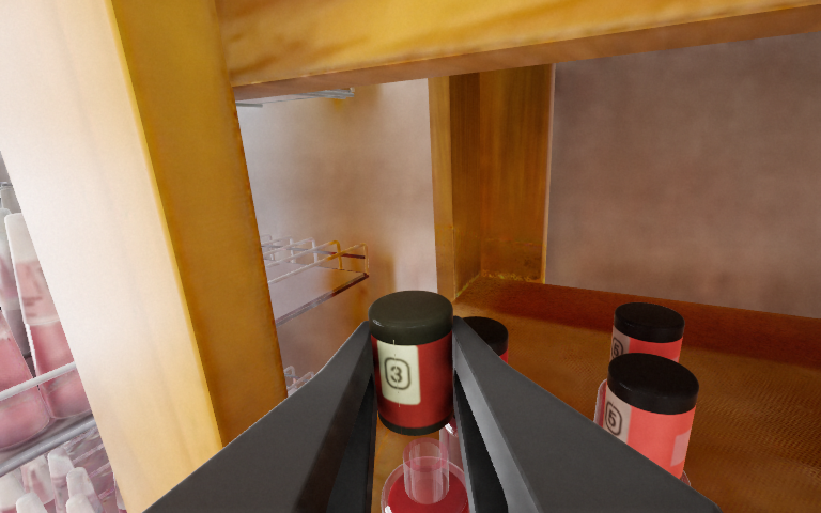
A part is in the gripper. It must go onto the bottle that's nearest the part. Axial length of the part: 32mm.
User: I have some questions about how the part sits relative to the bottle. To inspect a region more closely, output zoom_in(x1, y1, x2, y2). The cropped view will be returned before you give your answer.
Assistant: zoom_in(250, 223, 540, 513)
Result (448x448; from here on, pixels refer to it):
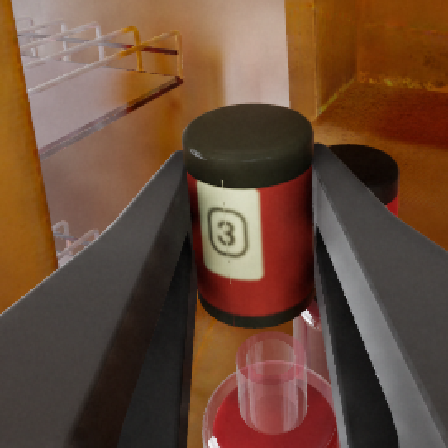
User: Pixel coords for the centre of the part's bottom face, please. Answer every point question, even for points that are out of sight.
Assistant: [256, 285]
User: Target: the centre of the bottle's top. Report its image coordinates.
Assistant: [270, 356]
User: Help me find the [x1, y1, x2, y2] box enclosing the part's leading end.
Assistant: [197, 249, 316, 328]
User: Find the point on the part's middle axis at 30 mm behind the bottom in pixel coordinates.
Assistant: [247, 136]
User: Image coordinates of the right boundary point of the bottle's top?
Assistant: [306, 354]
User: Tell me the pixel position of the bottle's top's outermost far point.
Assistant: [269, 331]
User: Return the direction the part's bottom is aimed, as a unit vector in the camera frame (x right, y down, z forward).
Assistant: [0.05, 0.95, 0.31]
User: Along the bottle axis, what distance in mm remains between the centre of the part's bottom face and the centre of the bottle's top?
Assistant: 13.8 mm
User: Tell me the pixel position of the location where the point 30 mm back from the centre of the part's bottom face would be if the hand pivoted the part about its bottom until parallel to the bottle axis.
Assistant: [247, 136]
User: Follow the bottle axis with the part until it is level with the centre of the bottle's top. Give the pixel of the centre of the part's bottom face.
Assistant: [260, 346]
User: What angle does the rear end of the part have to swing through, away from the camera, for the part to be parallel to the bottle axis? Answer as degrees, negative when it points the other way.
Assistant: 0
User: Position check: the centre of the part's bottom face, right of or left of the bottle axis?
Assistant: Left
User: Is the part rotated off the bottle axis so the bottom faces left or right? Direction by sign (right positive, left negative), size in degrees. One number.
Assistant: 0
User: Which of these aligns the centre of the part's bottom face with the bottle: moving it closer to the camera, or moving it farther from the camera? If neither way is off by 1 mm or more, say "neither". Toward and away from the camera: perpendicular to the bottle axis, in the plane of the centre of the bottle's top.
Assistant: Closer
